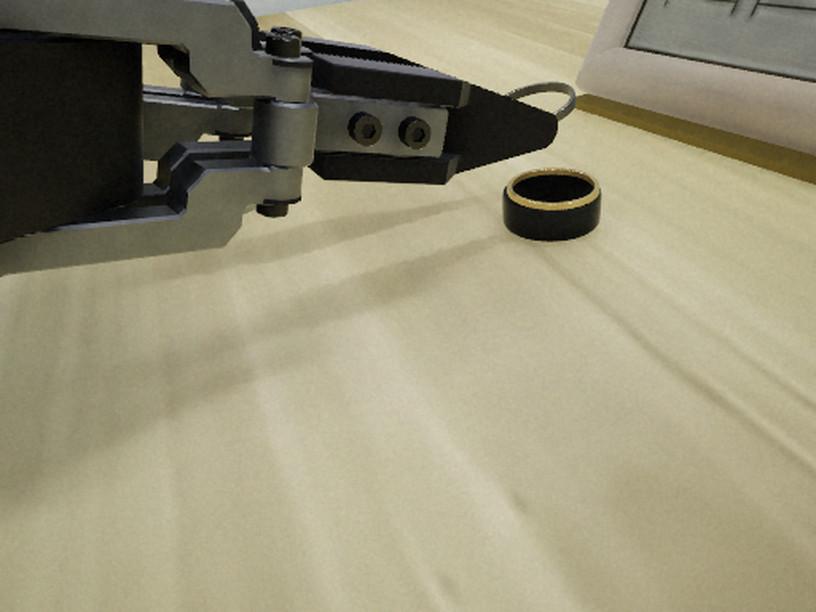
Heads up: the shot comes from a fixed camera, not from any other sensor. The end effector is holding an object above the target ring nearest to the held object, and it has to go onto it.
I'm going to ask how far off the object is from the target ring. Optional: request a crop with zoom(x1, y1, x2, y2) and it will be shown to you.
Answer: zoom(400, 70, 650, 320)
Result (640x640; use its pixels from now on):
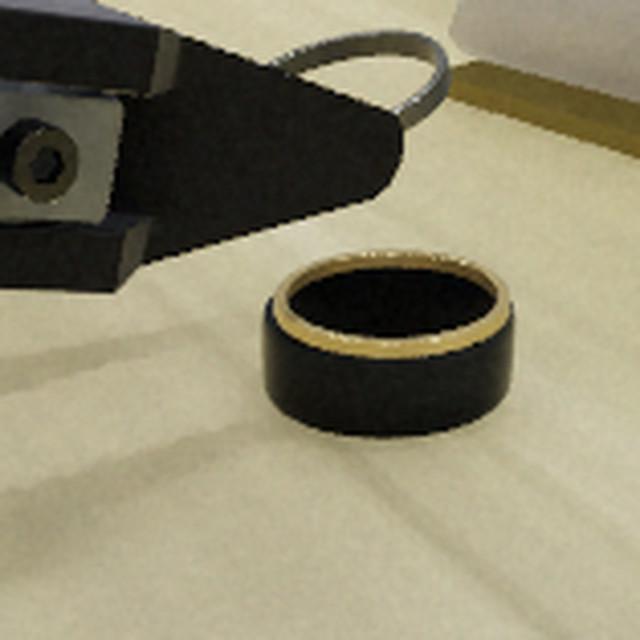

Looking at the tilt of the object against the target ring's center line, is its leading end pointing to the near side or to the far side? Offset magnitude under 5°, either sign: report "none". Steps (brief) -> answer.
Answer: If it were straight, the object would be seen about 72° from end-on
It's seen about 65° from end-on
Its tail end leans 72 - 65 = 7° to the near side, so its leading end points to the far side
So: far side

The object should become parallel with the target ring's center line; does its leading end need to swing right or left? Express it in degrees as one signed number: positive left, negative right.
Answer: 12

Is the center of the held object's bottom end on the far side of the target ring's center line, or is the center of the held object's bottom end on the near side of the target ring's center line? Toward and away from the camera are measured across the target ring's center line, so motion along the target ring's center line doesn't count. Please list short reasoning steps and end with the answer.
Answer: Leading end at x=338, y=106, target ring at x=391, y=291
Gap along the axis ≈ 14.0 mm
Pushed straight on, it lands at x=338, y=248
Its miss has a component of 44.2 px to the far side
Scale that way ≈ 4.11 px/mm
Offset = 44.2 / 4.11 = 10.8 mm
So: far side
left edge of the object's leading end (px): x=228, y=132
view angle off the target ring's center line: 67°
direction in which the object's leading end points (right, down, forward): [0.31, 0.74, 0.59]
